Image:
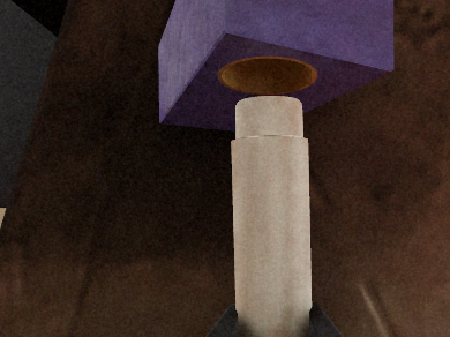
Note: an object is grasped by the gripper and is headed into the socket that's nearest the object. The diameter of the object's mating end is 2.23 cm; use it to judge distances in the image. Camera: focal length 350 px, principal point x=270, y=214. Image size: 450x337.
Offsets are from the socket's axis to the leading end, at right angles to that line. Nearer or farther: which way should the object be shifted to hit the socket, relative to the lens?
Farther
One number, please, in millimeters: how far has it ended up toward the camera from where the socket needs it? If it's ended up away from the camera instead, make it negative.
+9.0 mm
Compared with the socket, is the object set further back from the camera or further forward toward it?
Further forward
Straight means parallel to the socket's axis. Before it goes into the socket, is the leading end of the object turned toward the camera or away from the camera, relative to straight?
toward
